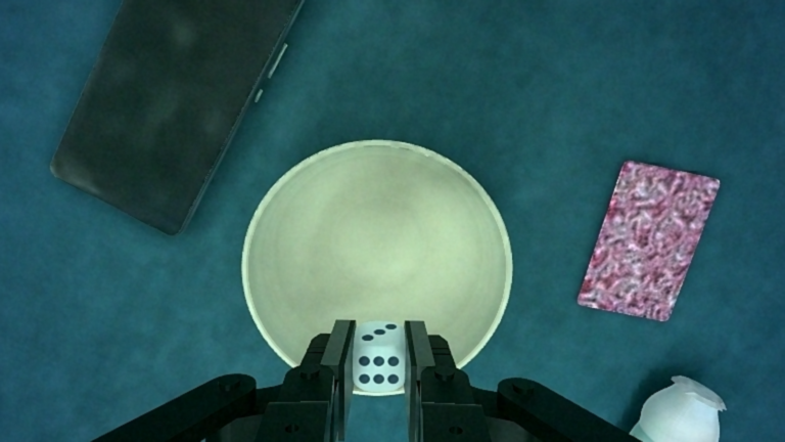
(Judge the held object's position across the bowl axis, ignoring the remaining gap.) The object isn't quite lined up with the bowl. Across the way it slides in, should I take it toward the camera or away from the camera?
toward
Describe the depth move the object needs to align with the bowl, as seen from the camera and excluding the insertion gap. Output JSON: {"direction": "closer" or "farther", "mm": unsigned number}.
{"direction": "closer", "mm": 12.0}
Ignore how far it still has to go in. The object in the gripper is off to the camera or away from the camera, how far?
Away from the camera, 12.0 mm.
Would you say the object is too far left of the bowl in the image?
No
